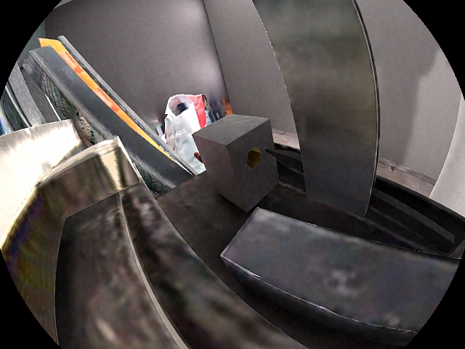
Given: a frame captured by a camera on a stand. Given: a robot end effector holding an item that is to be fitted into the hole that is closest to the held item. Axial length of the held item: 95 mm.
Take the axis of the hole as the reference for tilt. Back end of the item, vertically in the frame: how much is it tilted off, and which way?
4°, down
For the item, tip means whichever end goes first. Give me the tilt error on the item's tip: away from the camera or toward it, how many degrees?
Toward the camera, 6°
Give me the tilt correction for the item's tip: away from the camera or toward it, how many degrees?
Away from the camera, 6°
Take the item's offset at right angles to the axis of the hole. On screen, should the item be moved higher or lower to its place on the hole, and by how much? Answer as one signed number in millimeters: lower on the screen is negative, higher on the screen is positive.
-5.6 mm
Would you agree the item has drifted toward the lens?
No
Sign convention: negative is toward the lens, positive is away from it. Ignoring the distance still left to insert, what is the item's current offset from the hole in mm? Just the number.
2.4
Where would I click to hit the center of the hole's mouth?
(253, 158)
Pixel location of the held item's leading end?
(265, 149)
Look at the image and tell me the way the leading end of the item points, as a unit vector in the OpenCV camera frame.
[-0.67, -0.39, 0.63]
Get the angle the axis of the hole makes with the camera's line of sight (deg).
49 degrees
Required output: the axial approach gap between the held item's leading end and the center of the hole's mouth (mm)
3.3 mm
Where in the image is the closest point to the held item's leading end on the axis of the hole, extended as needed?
(258, 160)
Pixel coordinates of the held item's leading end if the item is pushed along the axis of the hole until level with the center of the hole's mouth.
(260, 148)
